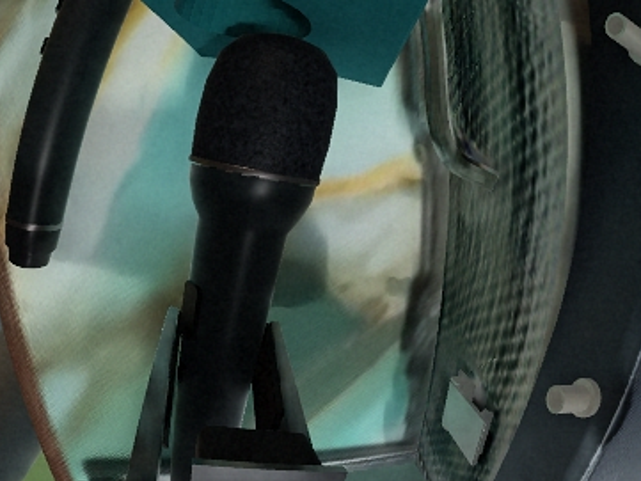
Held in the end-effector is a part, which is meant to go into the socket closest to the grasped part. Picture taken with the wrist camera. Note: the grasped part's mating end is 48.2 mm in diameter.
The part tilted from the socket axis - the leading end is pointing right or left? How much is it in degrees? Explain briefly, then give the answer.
Leading end at [284, 39]
50 mm back along its center line: [255, 166]
If it were straight, that would be at [255, 166]
The difference has a component of 0.7 px right
At about 2.76 px/mm, that's 0.7 / 2.76 = 0.3 mm
Its rear end leans asin(0.3 / 50) = 0° that way
=> 0 degrees
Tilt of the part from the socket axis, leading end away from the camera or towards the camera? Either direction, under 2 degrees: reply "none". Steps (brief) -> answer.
If it were straight, the part would be seen about 70° from end-on
It's seen about 75° from end-on
Its rear end leans 75 - 70 = 5° away from the camera, so its leading end points towards the camera
=> Towards
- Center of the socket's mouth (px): [242, 17]
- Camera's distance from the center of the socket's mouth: 15.7 cm
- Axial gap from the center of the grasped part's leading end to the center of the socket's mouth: 5.6 mm
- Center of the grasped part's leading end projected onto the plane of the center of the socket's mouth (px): [288, 26]
